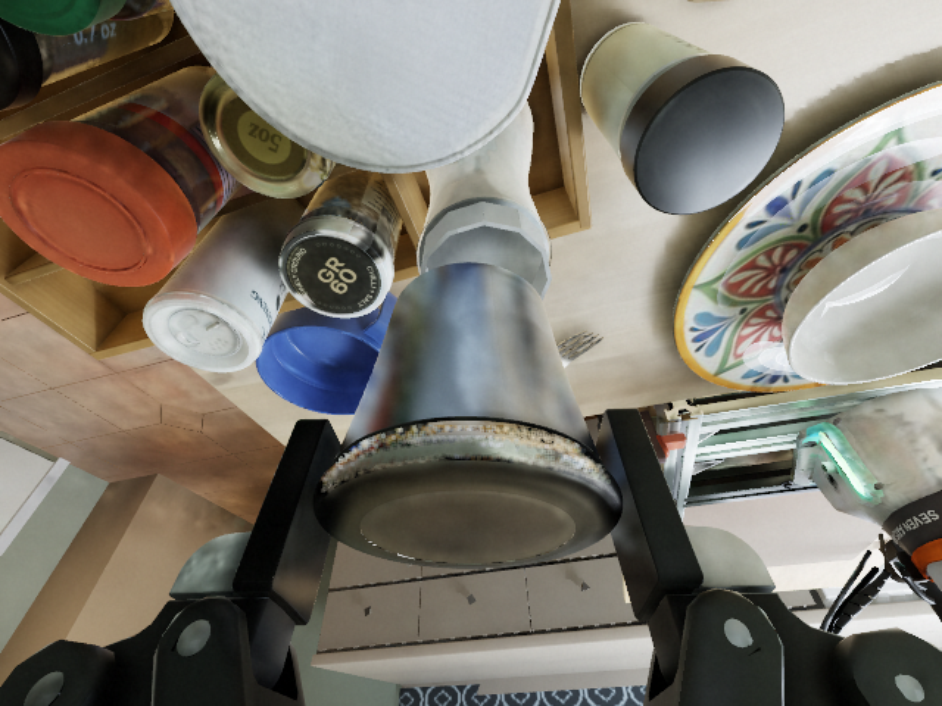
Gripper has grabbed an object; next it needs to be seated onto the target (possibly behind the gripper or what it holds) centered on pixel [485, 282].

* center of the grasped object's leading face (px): (469, 325)
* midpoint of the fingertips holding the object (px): (468, 417)
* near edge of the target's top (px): (483, 221)
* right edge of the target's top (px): (551, 279)
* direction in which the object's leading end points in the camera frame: [0.00, -0.74, 0.67]
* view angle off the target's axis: 36°
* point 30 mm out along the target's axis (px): (489, 346)

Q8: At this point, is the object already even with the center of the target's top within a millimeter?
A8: no
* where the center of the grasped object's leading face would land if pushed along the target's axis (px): (469, 295)

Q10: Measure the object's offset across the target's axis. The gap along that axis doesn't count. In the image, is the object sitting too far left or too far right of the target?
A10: Left

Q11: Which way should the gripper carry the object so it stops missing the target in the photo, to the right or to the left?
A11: It should carry it to the right.

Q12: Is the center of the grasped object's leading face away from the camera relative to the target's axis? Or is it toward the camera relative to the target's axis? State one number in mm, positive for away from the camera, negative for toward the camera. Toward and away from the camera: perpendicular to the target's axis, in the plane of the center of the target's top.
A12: 5.1

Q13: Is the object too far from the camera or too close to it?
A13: Too far from the camera, by 5.1 mm.

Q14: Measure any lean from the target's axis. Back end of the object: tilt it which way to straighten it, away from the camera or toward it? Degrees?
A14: Toward the camera, 2°

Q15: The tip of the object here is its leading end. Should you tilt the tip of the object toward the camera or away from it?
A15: away

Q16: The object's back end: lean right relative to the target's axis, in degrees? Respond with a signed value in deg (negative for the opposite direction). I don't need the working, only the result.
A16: -1
